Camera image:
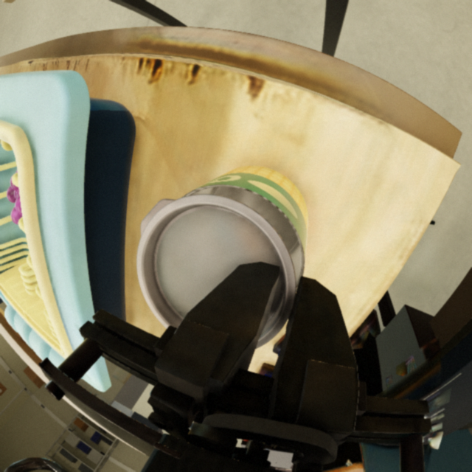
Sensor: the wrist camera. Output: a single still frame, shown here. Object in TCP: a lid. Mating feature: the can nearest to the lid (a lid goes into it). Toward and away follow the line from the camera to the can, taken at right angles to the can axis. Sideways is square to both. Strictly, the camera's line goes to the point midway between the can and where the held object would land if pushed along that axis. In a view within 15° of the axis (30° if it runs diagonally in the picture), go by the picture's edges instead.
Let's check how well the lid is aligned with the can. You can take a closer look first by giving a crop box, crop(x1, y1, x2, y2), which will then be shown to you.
crop(110, 140, 390, 420)
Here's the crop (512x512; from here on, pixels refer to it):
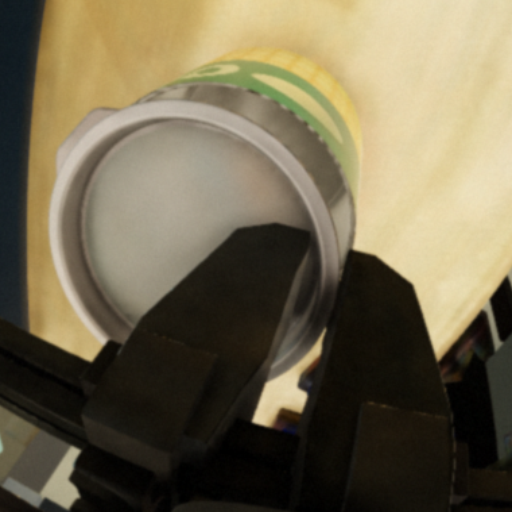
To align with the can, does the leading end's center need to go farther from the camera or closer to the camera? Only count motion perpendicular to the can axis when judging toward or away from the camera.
closer
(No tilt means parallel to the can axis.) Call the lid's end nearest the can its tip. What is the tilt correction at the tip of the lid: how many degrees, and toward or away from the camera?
10° toward the camera
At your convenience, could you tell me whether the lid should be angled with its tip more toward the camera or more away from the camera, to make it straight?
Toward
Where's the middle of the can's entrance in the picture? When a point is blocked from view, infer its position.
[216, 216]
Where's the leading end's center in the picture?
[192, 249]
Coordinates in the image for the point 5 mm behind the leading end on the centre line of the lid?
[183, 258]
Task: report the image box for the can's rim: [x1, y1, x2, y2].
[103, 86, 349, 317]
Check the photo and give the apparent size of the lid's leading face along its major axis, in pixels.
255
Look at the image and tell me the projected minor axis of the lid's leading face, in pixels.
223
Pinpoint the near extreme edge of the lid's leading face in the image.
[265, 142]
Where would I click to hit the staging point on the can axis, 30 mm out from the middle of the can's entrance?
[164, 295]
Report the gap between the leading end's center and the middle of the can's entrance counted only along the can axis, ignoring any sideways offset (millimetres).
11.9
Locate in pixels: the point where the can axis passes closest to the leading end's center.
[198, 243]
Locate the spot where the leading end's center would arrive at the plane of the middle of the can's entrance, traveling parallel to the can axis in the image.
[210, 222]
